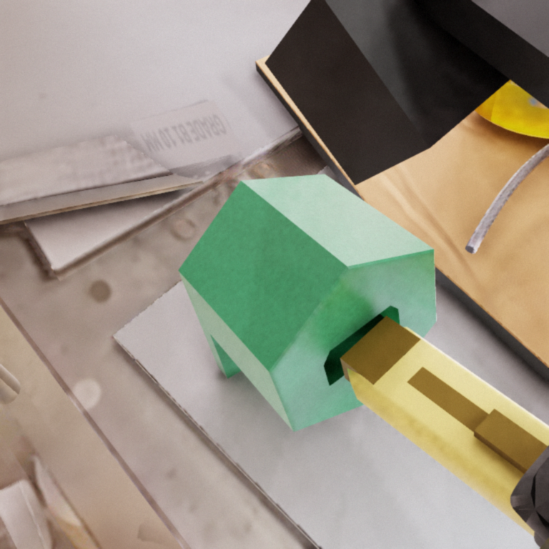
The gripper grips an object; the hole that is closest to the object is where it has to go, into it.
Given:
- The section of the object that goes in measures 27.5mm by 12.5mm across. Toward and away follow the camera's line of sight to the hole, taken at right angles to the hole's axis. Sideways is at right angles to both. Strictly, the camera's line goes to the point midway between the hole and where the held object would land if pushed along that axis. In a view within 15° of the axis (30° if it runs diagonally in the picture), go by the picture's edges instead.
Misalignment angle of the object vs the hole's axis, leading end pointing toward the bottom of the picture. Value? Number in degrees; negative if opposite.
5

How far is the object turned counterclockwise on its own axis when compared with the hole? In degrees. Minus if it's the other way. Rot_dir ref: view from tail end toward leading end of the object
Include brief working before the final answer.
Across its leading end, its midline runs from [342, 368] to [387, 326]
Matched to the hole, that would run from [342, 368] to [387, 326]
So it's rolled about 0°
=> 0

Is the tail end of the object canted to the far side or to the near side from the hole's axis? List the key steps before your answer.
If it were straight, the object would be seen about 61° from end-on
It's seen about 64° from end-on
Its tail end leans 64 - 61 = 3° to the far side, so its leading end points to the near side
=> far side

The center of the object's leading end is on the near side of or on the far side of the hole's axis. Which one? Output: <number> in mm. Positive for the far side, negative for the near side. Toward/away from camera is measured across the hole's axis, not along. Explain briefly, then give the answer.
Leading end at [365, 347], hole at [363, 343]
Gap along the axis ≈ 4.1 mm
Pushed straight in, it lands at [357, 339]
Its miss has a component of 6.8 px to the near side
Scale that way ≈ 1.45 px/mm
Offset = 6.8 / 1.45 = 4.7 mm
=> -4.7

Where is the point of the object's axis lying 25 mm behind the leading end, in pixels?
[424, 390]

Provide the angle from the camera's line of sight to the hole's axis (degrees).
61

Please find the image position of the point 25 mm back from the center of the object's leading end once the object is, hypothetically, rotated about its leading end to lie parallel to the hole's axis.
[419, 395]
